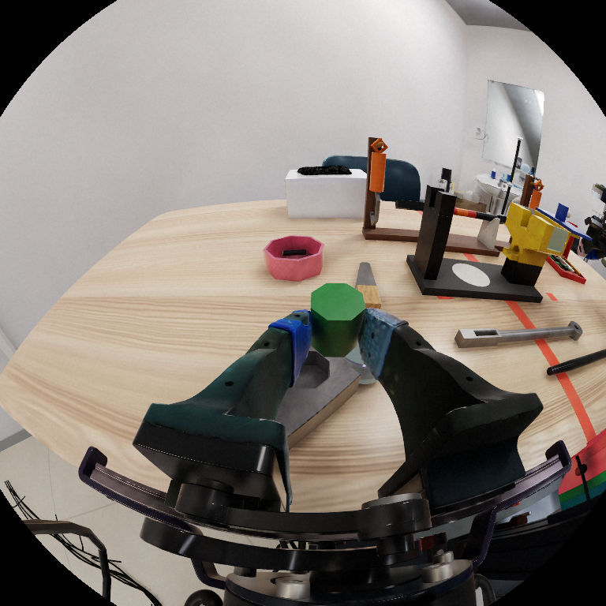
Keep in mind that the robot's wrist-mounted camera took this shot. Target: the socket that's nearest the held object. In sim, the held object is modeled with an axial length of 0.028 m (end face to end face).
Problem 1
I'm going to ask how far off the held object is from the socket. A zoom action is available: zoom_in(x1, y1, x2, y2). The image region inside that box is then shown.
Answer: zoom_in(270, 270, 440, 440)
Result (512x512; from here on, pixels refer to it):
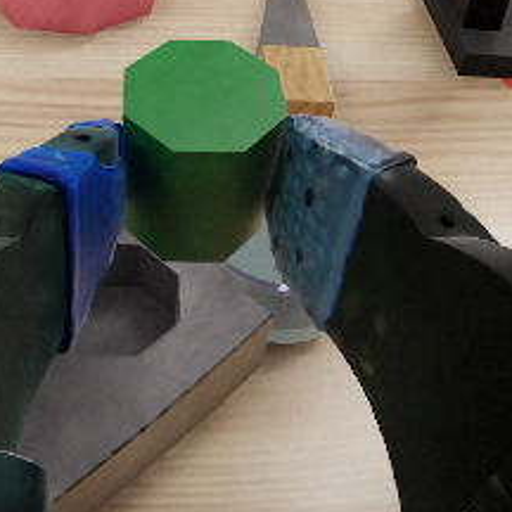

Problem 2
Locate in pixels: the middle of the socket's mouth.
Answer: (109, 296)

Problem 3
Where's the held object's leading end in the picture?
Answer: (191, 205)

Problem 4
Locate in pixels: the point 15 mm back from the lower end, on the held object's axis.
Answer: (198, 149)

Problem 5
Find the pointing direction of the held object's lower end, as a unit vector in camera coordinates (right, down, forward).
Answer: [0.02, 0.71, 0.70]

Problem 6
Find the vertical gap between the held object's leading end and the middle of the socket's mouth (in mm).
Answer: 29.8

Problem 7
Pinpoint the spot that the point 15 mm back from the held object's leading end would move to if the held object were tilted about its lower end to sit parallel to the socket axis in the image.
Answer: (196, 142)

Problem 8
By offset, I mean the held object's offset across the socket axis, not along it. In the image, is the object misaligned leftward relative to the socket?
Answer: No

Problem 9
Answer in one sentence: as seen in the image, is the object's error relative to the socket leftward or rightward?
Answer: Its error is rightward.

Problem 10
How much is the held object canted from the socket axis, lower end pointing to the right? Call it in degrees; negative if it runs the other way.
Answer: -0.6

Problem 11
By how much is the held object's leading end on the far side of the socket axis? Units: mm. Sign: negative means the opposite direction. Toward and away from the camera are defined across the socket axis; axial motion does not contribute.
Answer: -1.8

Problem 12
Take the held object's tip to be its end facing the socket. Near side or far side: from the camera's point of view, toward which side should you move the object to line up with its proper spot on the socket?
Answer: Far side

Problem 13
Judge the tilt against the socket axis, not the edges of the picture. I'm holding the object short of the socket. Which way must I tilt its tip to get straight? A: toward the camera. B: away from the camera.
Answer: A

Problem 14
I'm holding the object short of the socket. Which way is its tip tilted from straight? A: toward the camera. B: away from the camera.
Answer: B
